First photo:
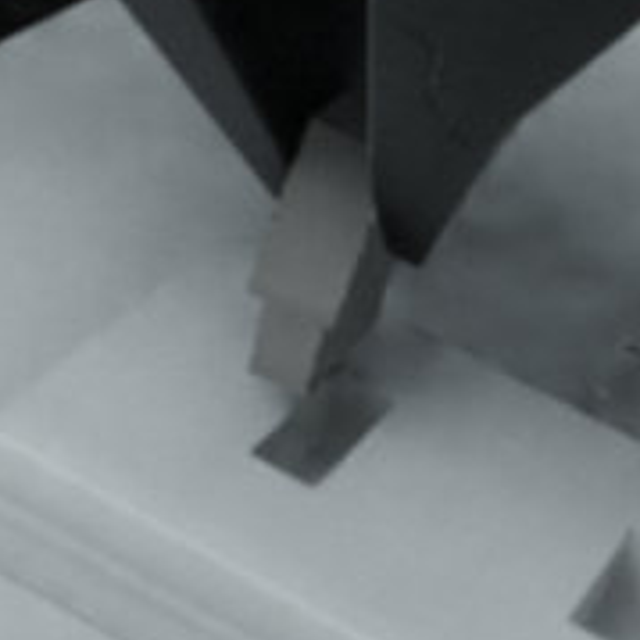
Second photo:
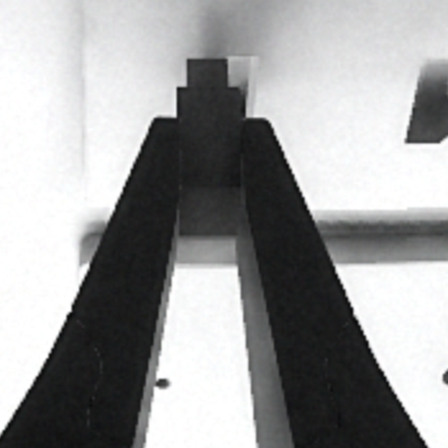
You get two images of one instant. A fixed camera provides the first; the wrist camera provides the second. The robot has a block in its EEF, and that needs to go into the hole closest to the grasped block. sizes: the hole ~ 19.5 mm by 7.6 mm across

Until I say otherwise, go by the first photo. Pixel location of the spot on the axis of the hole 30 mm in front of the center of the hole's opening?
(404, 172)
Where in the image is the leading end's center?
(314, 344)
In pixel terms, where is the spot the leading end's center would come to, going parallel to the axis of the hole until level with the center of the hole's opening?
(302, 388)
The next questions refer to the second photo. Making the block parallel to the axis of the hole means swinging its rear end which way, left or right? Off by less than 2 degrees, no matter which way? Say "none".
none
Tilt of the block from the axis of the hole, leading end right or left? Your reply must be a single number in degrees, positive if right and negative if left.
1
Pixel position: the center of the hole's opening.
(232, 103)
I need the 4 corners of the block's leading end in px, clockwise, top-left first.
(186, 58), (227, 58), (225, 147), (186, 148)
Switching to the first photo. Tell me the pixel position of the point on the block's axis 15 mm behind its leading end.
(348, 219)
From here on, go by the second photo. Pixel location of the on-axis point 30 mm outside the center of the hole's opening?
(245, 224)
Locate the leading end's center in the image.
(206, 104)
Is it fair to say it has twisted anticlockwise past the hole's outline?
Yes
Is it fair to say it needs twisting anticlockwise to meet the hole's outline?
No
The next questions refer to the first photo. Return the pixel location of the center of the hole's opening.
(326, 426)
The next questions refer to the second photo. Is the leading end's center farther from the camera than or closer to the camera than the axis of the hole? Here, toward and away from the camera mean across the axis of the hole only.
Closer
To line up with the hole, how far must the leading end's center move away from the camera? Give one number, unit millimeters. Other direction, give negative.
4.5
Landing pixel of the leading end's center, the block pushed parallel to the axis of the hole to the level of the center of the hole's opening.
(205, 84)
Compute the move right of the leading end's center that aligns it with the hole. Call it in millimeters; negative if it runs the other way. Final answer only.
4.5
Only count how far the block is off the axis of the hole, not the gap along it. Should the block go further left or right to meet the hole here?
right
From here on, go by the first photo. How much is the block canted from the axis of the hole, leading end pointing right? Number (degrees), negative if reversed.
1
